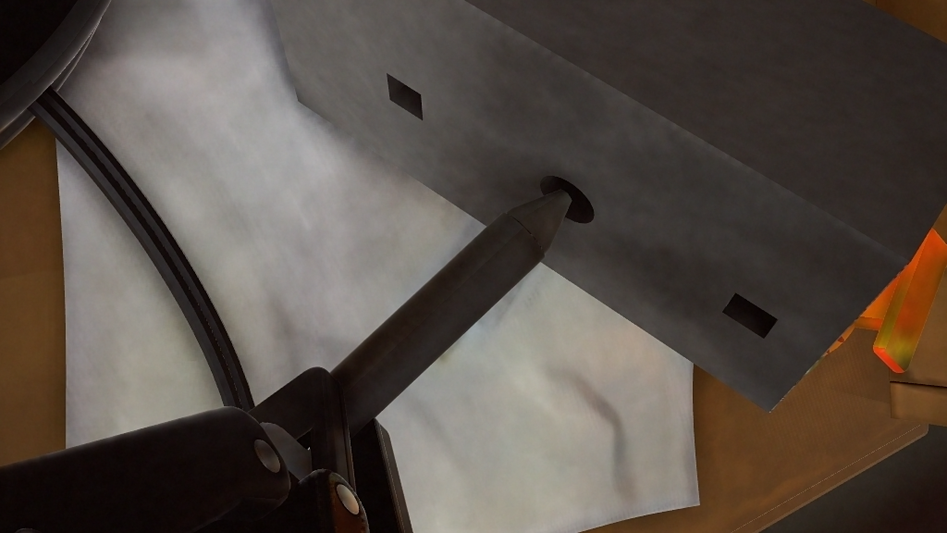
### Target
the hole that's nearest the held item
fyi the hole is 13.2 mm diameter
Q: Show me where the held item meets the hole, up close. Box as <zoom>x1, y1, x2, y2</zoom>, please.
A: <zoom>400, 100, 650, 350</zoom>
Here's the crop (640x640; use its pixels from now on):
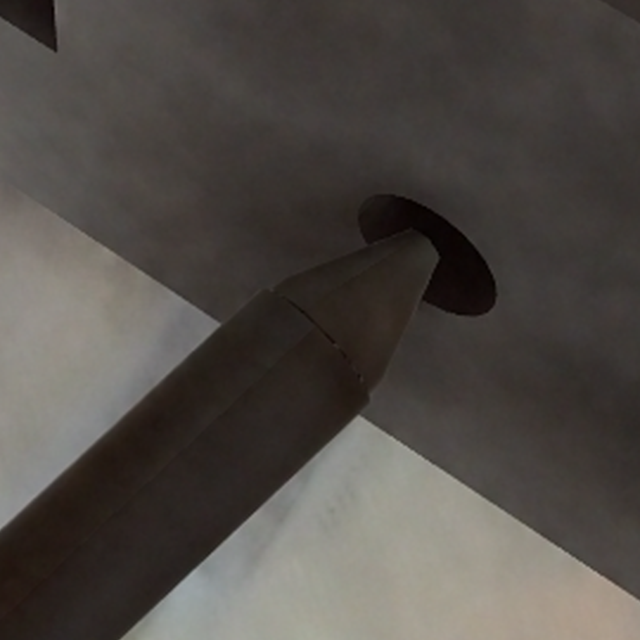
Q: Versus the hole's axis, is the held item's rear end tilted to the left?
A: Yes
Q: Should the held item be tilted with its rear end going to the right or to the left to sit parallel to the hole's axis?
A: Right
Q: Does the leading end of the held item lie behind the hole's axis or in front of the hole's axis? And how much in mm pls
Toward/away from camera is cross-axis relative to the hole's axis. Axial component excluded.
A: In front, 5.2 mm
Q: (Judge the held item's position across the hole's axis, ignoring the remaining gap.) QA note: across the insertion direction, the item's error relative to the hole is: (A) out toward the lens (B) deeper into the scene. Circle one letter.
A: A
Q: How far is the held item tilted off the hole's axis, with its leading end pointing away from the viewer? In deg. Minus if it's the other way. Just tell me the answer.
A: -13
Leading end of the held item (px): (429, 239)
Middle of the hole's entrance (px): (426, 256)
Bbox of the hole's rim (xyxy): [357, 194, 497, 316]
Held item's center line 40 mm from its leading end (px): (48, 595)
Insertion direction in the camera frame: [0.60, -0.71, 0.36]
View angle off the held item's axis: 75°
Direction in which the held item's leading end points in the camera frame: [0.72, -0.67, 0.14]
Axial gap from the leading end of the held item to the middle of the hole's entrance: 1.5 mm
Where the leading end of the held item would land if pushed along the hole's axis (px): (440, 226)
